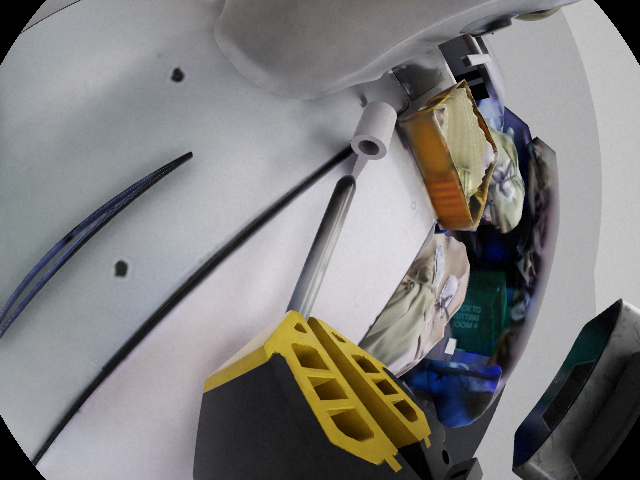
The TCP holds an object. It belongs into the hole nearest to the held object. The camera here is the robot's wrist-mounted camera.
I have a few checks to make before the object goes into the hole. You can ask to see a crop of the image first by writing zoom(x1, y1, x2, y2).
zoom(280, 120, 440, 280)
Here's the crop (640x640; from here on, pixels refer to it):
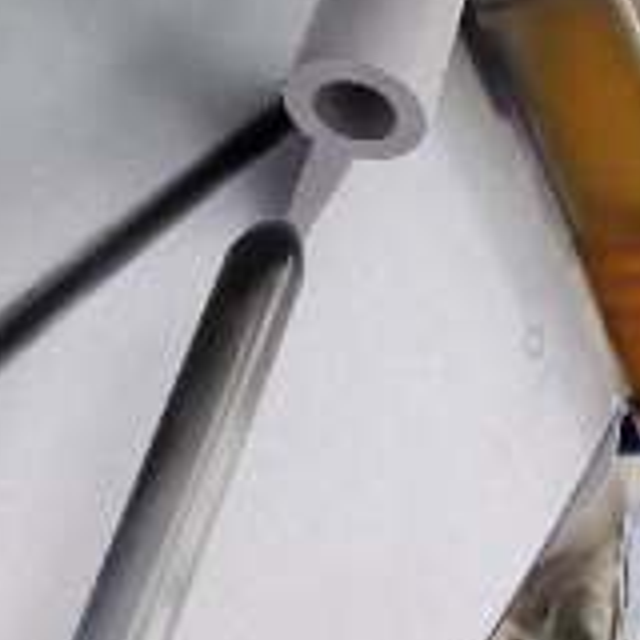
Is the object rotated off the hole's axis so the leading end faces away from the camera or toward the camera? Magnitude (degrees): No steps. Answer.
toward, 1 degree
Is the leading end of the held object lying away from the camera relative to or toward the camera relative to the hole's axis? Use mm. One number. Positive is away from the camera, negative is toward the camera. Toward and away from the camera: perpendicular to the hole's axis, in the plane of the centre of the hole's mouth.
-3.9
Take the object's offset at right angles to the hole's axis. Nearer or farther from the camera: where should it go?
farther
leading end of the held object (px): [278, 231]
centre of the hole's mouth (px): [354, 111]
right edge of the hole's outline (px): [396, 127]
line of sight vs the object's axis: 59 degrees
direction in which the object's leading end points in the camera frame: [0.35, -0.90, 0.26]
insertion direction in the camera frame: [0.34, -0.90, 0.28]
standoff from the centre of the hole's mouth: 24.2 mm
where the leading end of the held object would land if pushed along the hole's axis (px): [333, 83]
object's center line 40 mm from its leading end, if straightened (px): [159, 549]
